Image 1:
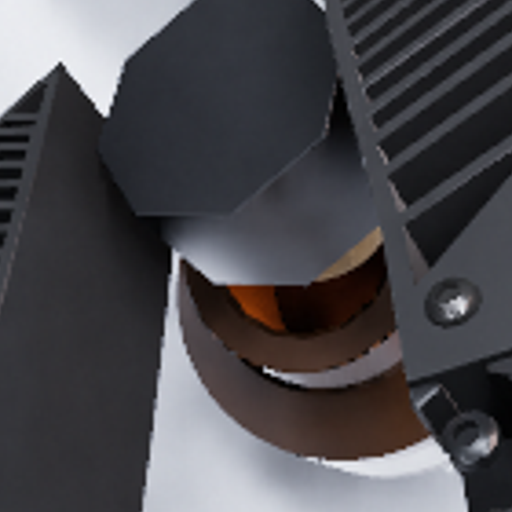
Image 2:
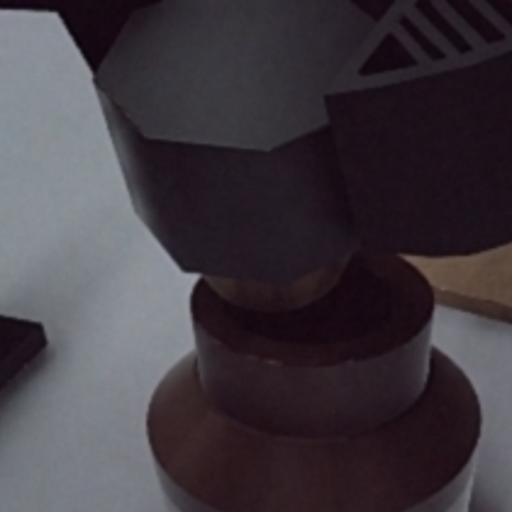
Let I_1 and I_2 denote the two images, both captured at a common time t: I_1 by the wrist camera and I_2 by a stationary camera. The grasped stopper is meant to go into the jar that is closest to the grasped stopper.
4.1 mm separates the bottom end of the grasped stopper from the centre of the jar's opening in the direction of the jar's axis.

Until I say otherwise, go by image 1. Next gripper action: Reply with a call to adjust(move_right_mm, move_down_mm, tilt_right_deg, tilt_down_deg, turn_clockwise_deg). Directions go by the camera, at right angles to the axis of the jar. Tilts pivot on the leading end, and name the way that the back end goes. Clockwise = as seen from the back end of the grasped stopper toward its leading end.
adjust(-4.6, 2.6, 10, 12, 0)
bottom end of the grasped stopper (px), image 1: (326, 212)
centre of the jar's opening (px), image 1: (301, 243)
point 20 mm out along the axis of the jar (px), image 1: (253, 200)
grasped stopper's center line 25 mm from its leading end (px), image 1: (232, 112)
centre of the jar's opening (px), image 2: (313, 292)
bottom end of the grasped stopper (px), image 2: (275, 260)
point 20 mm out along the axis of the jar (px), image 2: (309, 148)
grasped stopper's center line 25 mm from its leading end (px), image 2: (251, 90)
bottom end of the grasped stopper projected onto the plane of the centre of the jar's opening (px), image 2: (277, 287)
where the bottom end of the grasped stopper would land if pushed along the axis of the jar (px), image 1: (334, 220)
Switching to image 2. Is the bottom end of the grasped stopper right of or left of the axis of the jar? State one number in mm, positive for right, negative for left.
-5.0
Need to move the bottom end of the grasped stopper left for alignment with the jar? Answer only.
no
